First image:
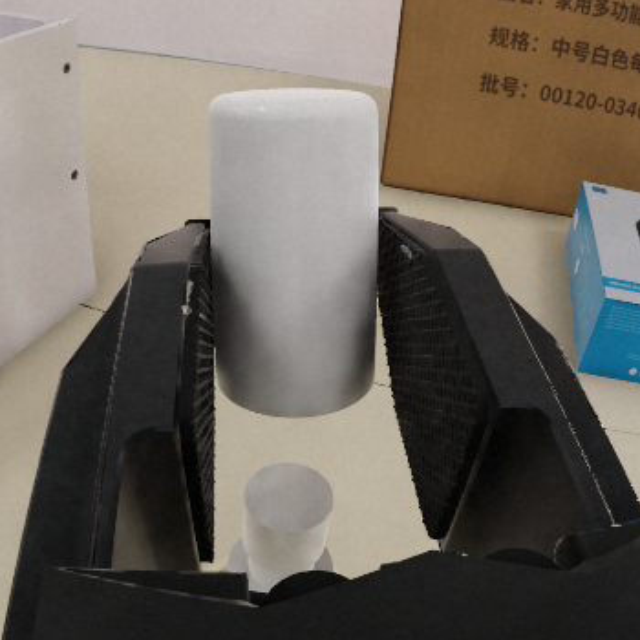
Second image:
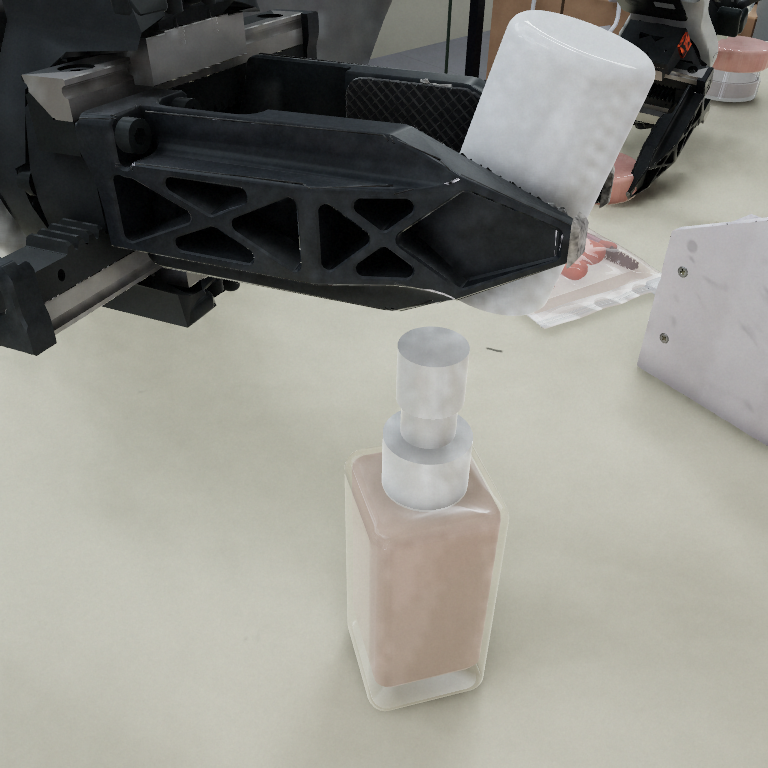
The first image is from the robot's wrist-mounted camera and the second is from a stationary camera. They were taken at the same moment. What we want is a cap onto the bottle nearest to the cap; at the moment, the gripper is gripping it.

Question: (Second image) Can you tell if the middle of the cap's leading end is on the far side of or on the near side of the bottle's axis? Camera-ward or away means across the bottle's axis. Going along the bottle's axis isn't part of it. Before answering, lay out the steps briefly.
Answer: The second image: lower end at (484, 275), bottle at (433, 342)
The first image: lower end at (295, 377), bottle at (289, 493)
Let g be the gap along the axis, d the offset away from the second image's camera, and s the offset to the right in the second image
s ≈ 8.5 mm
In the second image it looks 12.6 mm out along the axis: 0.83 g + 0.56 d - 0.02 s = 12.6
In the first image it looks -1.0 mm across the axis (right is positive): -0.89 d - 0.45 s = -1.0
Solving: g = 17.5 mm, d = -3.2 mm
Answer: Near side
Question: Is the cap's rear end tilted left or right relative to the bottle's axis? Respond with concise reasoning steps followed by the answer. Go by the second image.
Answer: Lower end at (484, 275)
30 mm back along its center line: (552, 118)
If it were straight, that would be at (502, 107)
The difference has a component of 50.2 px right
At about 6.45 px/mm, that's 50.2 / 6.45 = 7.8 mm
Its rear end leans asin(7.8 / 30) = 15° that way, so its lower end points left
Answer: Right
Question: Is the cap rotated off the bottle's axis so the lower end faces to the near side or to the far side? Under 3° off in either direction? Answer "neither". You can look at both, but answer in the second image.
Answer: neither
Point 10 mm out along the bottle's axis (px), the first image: (293, 454)
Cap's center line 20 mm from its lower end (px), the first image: (294, 253)
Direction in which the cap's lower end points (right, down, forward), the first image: [0.02, 0.98, 0.22]
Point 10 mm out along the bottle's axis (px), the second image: (436, 299)
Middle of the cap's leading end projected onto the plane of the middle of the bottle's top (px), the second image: (476, 355)
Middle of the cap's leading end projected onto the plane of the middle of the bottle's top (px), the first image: (288, 451)
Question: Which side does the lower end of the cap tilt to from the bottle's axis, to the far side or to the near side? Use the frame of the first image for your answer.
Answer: Near side
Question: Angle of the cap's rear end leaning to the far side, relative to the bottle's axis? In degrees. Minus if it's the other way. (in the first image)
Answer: 14
